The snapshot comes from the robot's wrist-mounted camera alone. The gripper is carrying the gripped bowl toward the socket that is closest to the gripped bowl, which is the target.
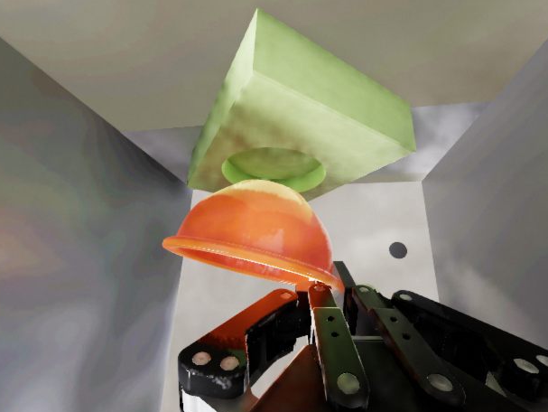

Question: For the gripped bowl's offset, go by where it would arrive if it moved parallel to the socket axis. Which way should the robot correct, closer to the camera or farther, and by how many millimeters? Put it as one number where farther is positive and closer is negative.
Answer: +15.3 mm
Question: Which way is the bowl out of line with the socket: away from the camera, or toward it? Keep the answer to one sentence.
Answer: It is out of line toward the camera.
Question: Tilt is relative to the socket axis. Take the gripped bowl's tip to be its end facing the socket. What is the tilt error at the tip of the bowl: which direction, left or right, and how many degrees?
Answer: Right, 11°
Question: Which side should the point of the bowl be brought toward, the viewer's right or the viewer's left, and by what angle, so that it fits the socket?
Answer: The viewer's left, 11°
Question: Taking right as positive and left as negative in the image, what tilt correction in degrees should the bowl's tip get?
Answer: -11°
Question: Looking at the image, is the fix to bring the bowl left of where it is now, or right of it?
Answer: The fix is to bring it right.
